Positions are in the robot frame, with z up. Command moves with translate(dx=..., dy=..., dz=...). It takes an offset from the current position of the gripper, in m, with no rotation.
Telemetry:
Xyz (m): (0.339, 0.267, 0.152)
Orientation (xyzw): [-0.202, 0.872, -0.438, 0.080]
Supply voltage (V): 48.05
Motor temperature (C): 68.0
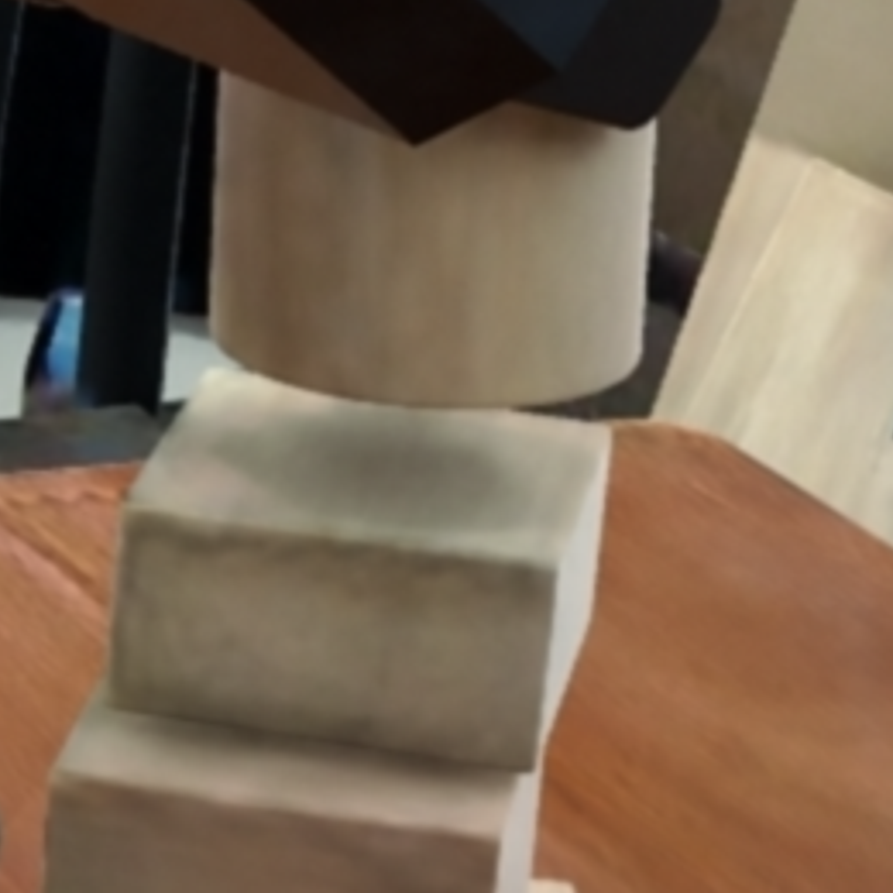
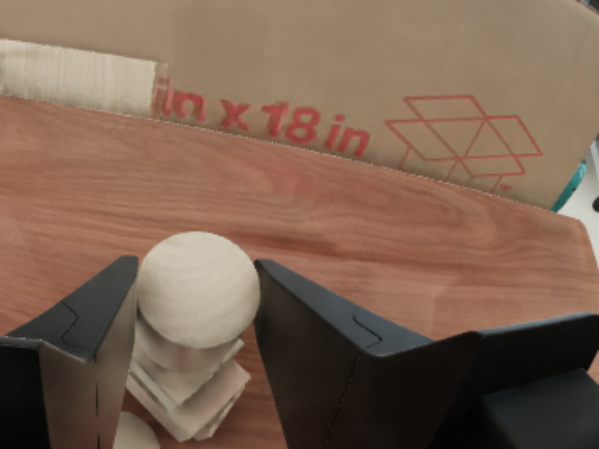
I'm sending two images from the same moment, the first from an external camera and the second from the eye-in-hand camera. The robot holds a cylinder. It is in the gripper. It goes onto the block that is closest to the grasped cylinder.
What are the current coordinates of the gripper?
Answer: (0.339, 0.267, 0.152)

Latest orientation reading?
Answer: [-0.202, 0.872, -0.438, 0.080]

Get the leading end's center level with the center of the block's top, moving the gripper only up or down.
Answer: translate(dx=0.000, dy=0.000, dz=-0.008)

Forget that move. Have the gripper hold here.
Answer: translate(dx=0.000, dy=0.000, dz=0.000)
